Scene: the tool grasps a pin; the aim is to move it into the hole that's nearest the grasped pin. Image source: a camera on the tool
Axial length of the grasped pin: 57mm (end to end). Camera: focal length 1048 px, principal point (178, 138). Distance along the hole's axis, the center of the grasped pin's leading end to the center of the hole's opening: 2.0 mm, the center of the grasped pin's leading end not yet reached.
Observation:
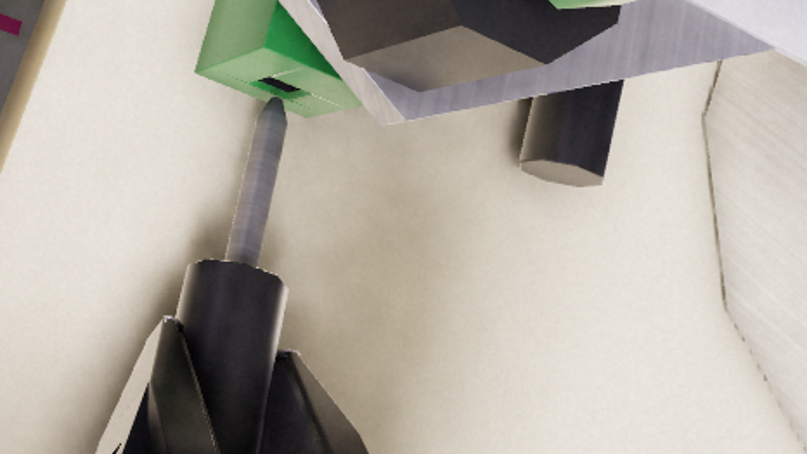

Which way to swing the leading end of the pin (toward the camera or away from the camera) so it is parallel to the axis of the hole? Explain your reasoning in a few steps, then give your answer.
If it were straight, the pin would be seen about 74° from end-on
It's seen about 65° from end-on
Its tail end leans 74 - 65 = 9° toward the camera, so its leading end points away from the camera
Final answer: Toward
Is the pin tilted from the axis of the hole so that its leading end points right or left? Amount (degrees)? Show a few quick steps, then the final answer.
Leading end at (276, 98)
30 mm back along its center line: (237, 280)
If it were straight, that would be at (223, 283)
The difference has a component of 12.2 px right
At about 6.76 px/mm, that's 12.2 / 6.76 = 1.8 mm
Its tail end leans asin(1.8 / 30) = 3° that way, so its leading end points left
Final answer: Left, 3°
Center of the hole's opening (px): (279, 87)
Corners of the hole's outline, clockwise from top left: (254, 82), (271, 76), (306, 91), (287, 96)
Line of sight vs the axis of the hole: 74°
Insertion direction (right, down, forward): [0.29, -0.93, 0.21]
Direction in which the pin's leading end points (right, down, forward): [0.23, -0.90, 0.37]
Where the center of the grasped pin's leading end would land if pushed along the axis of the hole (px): (280, 87)
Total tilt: 10°
